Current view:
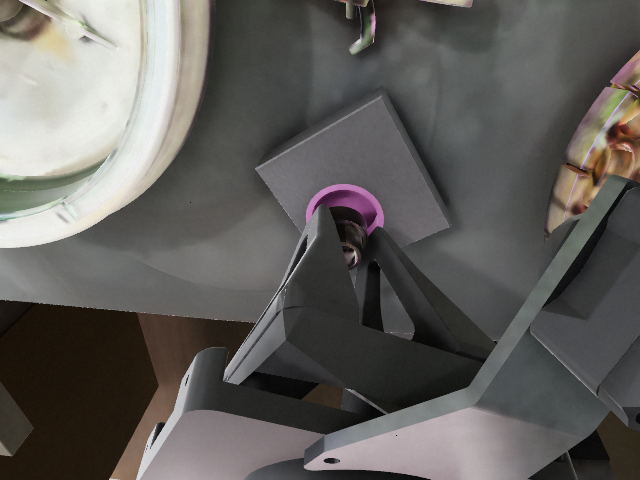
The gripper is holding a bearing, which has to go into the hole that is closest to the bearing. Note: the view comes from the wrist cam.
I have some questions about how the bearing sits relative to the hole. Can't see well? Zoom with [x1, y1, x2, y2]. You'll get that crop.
[280, 160, 430, 310]
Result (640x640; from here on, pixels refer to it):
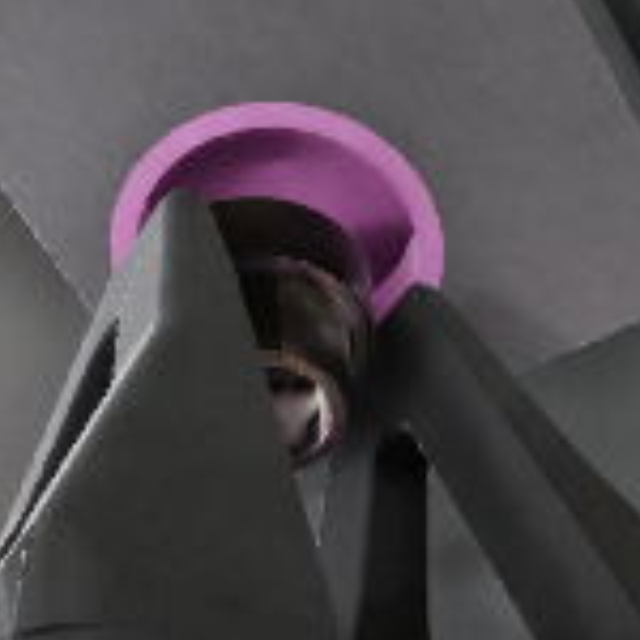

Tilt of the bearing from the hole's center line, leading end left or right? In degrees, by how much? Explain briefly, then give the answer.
Leading end at (251, 285)
10 mm back along its center line: (252, 353)
If it were straight, that would be at (242, 336)
The difference has a component of 12.4 px right
At about 10.12 px/mm, that's 12.4 / 10.12 = 1.2 mm
Its back end leans asin(1.2 / 10) = 7° that way, so its leading end points left
Final answer: 7° left

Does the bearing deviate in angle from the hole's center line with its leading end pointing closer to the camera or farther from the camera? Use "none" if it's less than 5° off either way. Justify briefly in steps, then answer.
Leading end at (251, 285)
10 mm back along its center line: (252, 353)
If it were straight, that would be at (242, 336)
The difference has a component of 16.6 px farther from the camera
At about 8.56 px/mm, that's 16.6 / 8.56 = 1.9 mm
Its back end leans asin(1.9 / 10) = 11° that way, so its leading end points closer to the camera
Final answer: closer
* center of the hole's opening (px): (275, 255)
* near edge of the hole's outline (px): (294, 128)
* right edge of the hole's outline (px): (415, 276)
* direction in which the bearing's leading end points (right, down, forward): [0.01, -0.69, 0.72]
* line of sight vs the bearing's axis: 42°
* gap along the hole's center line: 6.2 mm
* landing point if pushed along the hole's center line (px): (255, 256)
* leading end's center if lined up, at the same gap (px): (270, 284)
